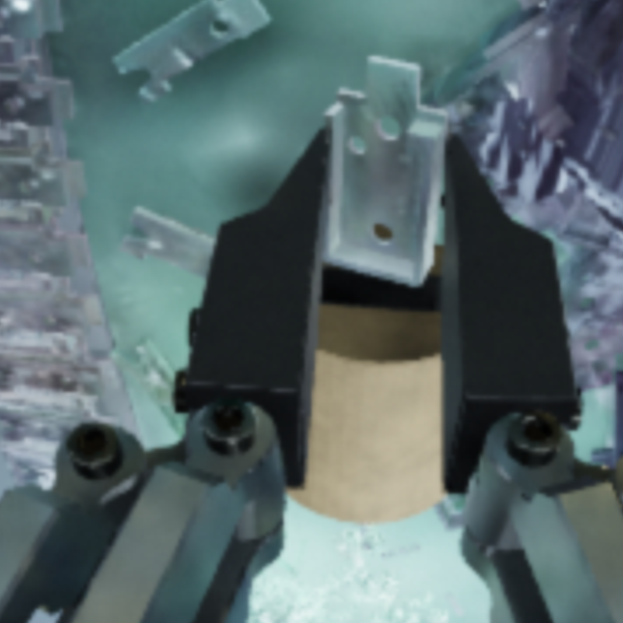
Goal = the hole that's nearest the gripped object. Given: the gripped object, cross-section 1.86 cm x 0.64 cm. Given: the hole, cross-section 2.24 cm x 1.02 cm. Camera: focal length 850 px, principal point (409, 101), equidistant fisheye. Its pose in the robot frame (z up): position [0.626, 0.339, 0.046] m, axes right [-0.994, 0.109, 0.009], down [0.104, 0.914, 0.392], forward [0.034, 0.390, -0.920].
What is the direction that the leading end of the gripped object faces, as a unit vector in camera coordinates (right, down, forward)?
[-0.07, 0.90, 0.43]

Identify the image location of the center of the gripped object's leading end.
(376, 264)

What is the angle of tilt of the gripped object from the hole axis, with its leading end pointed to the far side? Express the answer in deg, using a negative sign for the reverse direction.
2.4

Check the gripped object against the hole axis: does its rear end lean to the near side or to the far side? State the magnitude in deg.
near side, 2.4°

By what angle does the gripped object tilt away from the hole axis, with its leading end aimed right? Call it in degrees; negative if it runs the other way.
1.0

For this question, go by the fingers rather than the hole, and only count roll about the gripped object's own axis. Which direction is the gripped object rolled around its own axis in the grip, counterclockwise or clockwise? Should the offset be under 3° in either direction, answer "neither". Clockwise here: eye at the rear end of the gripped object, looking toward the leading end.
clockwise

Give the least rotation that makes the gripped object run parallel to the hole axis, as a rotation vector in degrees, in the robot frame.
[2, 0, -1]

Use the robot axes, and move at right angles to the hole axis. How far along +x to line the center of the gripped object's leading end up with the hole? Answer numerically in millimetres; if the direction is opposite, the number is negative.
-0.5

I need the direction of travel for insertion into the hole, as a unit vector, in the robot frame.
[0.20, 0.98, 0.00]

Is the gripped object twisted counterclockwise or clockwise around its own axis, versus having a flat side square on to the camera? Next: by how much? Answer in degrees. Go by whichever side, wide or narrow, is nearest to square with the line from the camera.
clockwise, 18.6°

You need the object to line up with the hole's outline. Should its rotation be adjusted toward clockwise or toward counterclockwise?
It should be adjusted toward counterclockwise.

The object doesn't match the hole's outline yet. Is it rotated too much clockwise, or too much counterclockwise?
It's rotated too much clockwise.

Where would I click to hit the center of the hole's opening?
(377, 289)

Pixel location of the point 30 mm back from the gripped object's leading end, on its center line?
(386, 112)

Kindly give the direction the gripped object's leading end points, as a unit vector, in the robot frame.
[0.18, 0.98, -0.04]

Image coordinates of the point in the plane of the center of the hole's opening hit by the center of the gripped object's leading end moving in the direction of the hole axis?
(374, 292)

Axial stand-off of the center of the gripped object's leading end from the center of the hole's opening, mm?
6.0 mm

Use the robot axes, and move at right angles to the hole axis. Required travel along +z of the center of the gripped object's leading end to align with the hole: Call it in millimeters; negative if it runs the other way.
-0.9

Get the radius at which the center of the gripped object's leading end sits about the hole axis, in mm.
1.0 mm
